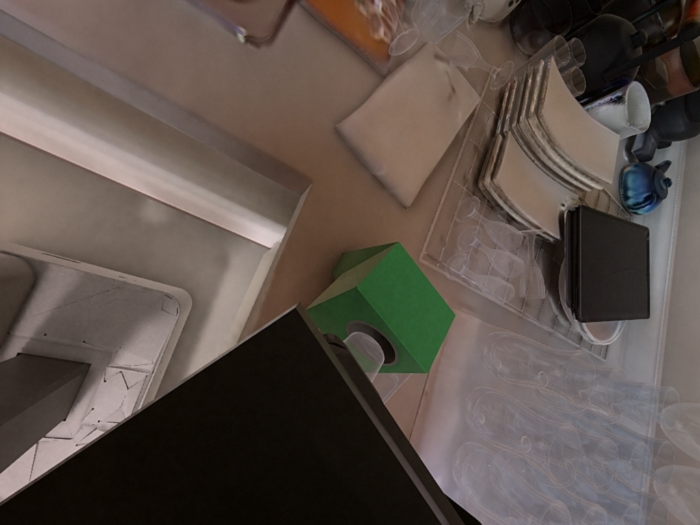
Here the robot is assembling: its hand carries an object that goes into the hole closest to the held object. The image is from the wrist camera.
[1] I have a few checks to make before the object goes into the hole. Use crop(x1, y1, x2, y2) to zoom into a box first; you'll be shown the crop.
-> crop(310, 300, 410, 400)
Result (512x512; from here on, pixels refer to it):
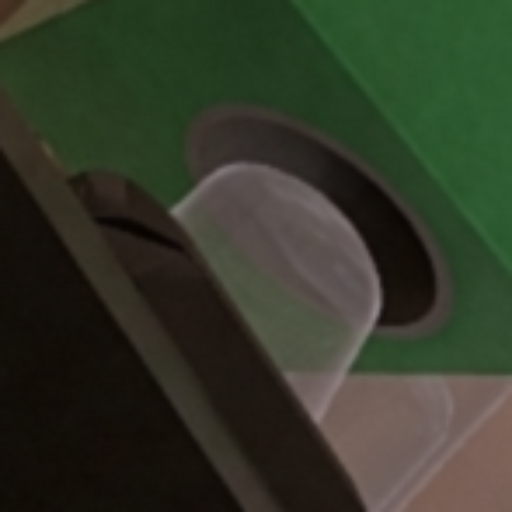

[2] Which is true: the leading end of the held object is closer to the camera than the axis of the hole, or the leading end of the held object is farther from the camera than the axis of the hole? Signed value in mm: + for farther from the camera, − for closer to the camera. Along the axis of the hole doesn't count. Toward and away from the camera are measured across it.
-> 3.8

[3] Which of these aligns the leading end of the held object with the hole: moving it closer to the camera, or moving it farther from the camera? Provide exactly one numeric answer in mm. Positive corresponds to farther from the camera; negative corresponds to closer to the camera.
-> -3.8

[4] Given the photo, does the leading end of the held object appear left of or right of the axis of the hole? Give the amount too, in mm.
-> Left, 0.4 mm

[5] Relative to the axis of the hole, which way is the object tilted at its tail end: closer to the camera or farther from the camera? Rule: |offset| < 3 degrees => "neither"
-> Closer

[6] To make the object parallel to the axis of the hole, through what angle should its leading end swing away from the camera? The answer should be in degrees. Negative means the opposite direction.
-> -10
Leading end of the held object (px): (290, 248)
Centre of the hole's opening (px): (311, 223)
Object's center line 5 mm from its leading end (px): (267, 277)
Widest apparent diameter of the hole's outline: 287 px
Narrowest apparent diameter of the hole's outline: 133 px
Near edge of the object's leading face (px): (330, 193)
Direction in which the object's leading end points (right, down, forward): [0.56, -0.40, 0.72]
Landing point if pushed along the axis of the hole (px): (300, 234)
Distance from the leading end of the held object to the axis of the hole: 3.8 mm
